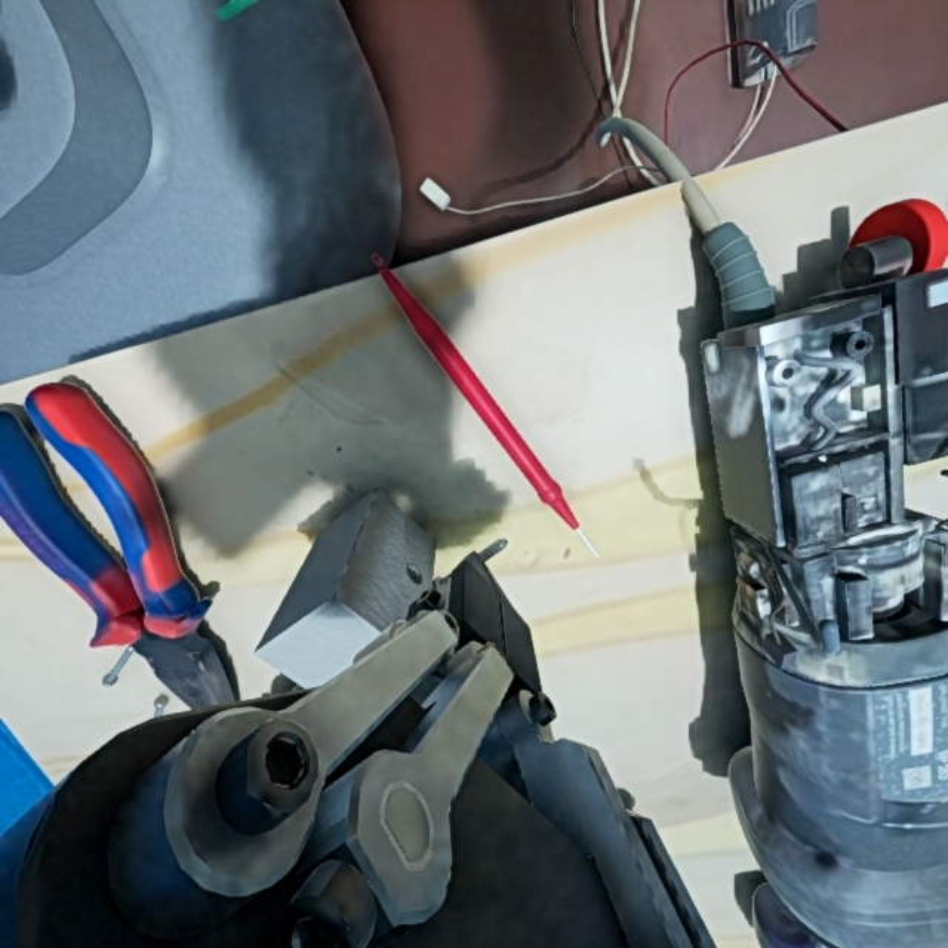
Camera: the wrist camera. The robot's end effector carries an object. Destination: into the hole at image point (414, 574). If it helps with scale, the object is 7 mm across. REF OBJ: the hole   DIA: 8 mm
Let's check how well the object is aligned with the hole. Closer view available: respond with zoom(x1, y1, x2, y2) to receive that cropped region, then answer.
zoom(370, 520, 520, 670)
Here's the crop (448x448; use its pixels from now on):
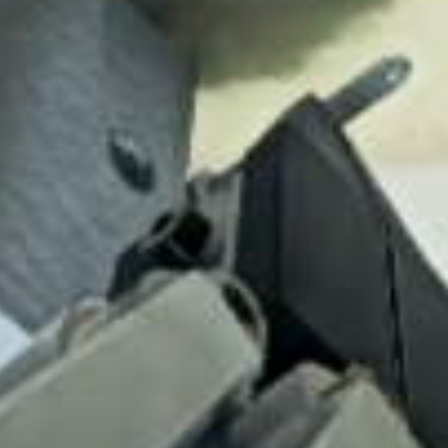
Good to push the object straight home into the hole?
Not yet. Swing the object's back end 4° away from the camera, pivoting on its leading end. Shift the object 9 mm up in the image and 7 mm away from the camera. Then slide it straight in.
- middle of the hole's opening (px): x=132, y=163
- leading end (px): x=199, y=207
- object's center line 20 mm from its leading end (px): x=326, y=118
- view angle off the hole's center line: 60°
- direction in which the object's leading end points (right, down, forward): [-0.74, 0.59, 0.33]
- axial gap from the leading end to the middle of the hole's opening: 8 mm
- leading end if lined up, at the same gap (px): x=182, y=129
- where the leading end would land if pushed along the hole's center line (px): x=146, y=241
